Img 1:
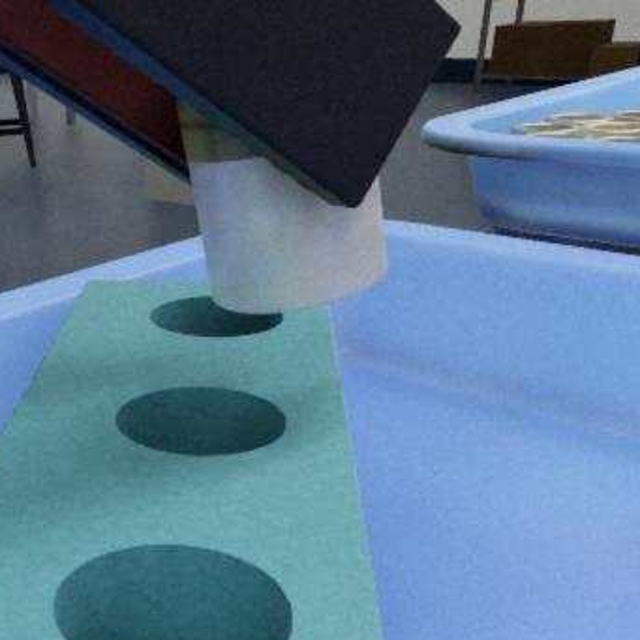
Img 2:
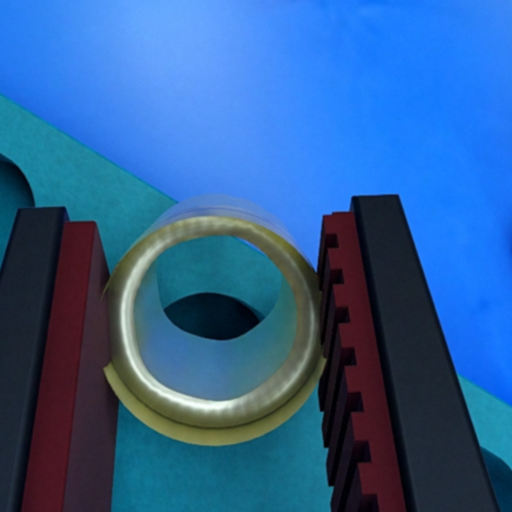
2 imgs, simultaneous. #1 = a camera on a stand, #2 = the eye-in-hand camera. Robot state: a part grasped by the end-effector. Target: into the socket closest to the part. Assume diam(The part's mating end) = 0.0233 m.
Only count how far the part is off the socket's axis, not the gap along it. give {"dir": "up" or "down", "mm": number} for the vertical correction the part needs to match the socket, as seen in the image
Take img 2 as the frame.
{"dir": "down", "mm": 14}

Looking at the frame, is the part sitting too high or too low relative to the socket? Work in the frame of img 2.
Too high

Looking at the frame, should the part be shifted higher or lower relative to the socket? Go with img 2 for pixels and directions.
Lower

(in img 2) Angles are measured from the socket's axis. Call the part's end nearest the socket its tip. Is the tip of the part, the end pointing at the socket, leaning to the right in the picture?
Yes

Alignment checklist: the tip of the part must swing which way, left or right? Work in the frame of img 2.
left

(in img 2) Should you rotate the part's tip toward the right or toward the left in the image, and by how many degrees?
Toward the left, 4.7°

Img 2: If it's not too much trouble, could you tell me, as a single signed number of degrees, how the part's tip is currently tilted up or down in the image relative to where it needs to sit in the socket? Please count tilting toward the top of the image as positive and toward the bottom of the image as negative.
+10.5°

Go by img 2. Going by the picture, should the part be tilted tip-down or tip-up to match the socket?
tip-down

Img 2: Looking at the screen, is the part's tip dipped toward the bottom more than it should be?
No
